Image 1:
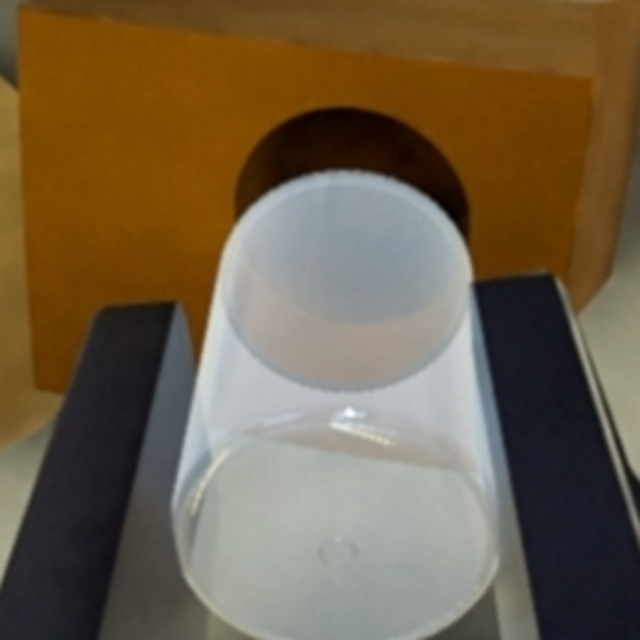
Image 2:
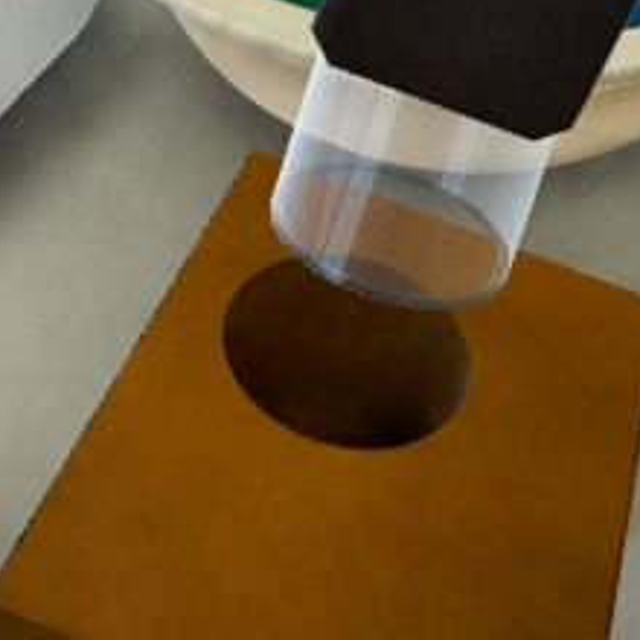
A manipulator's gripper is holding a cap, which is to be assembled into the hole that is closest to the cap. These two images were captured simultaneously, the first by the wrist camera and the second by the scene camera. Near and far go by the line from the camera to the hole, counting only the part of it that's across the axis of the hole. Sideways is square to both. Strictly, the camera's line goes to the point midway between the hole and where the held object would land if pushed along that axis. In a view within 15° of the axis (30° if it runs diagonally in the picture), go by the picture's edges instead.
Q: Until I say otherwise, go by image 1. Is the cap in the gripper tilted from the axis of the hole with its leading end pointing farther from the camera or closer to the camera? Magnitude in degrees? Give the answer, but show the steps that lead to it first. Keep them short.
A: Leading end at (345, 286)
30 mm back along its center line: (339, 487)
If it were straight, that would be at (254, 484)
The difference has a component of 27.1 px closer to the camera
At about 10.89 px/mm, that's 27.1 / 10.89 = 2.5 mm
Its tail end leans asin(2.5 / 30) = 5° that way, so its leading end points farther from the camera
Final answer: farther, 5 degrees

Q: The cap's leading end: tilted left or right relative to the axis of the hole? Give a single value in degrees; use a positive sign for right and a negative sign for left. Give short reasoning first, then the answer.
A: Leading end at (345, 286)
30 mm back along its center line: (339, 487)
If it were straight, that would be at (254, 484)
The difference has a component of 76.8 px right
At about 14.76 px/mm, that's 76.8 / 14.76 = 5.2 mm
Its tail end leans asin(5.2 / 30) = 10° that way, so its leading end points left
Final answer: -10
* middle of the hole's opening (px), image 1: (349, 220)
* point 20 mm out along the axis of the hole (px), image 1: (302, 314)
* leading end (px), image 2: (391, 232)
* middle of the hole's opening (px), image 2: (349, 345)
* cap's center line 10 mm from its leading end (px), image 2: (421, 141)
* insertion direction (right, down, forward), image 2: [-0.28, 0.75, 0.60]
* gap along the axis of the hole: 13.6 mm
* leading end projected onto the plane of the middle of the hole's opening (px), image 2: (358, 329)
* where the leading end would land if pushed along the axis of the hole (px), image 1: (373, 225)
